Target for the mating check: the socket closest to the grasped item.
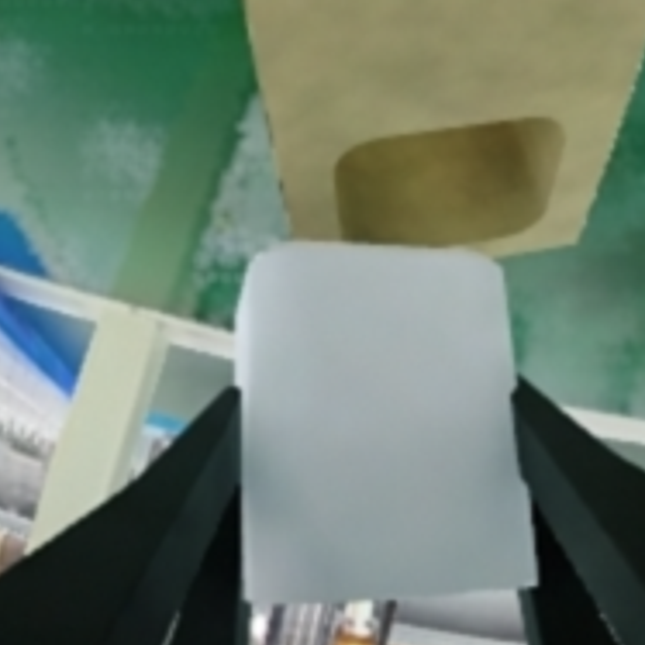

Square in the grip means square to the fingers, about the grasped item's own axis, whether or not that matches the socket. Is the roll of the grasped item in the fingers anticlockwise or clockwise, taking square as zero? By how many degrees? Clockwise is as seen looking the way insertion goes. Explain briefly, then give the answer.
Across its leading end, its midline runs from [244, 280] to [471, 291]
Square in the fingers, that would run from [246, 291] to [477, 280]
So it's rolled about 15° clockwise
Answer: 15° clockwise
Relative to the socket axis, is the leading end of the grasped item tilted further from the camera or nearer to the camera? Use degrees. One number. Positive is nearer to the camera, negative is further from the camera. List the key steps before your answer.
If it were straight, the grasped item would be seen about 63° from end-on
It's seen about 69° from end-on
Its back end leans 69 - 63 = 6° further from the camera, so its leading end points nearer to the camera
Answer: 6
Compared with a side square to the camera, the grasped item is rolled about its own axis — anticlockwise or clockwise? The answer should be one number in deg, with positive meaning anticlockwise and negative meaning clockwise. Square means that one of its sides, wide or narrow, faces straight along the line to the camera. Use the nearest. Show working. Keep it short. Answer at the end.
Across its leading end, its midline runs from [244, 280] to [471, 291]
Square to the camera, that would run from [245, 291] to [477, 280]
So it's rolled about 14° clockwise
Answer: -14
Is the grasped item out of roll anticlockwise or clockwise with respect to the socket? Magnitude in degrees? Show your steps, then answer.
Across its leading end, its midline runs from [244, 280] to [471, 291]
Matched to the socket, that would run from [245, 291] to [477, 280]
So it's rolled about 15° clockwise
Answer: 15° clockwise
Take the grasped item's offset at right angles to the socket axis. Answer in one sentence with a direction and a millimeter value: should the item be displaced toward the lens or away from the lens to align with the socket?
It should be displaced 4.9 mm away from the lens.
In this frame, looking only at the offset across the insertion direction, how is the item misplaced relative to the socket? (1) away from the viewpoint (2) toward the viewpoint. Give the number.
2
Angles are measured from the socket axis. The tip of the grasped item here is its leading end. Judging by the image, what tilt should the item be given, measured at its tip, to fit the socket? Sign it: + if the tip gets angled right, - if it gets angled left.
-8°
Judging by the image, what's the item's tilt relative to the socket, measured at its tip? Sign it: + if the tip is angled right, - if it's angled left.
8°
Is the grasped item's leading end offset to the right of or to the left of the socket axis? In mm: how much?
17.3 mm left
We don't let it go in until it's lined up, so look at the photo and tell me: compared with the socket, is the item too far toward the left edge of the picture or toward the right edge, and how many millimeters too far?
Toward the left edge, 17.3 mm
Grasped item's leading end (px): [361, 286]
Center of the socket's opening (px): [449, 194]
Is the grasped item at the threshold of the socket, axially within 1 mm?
No
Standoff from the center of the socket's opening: 16.4 mm
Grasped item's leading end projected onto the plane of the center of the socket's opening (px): [346, 200]
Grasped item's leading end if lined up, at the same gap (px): [471, 276]
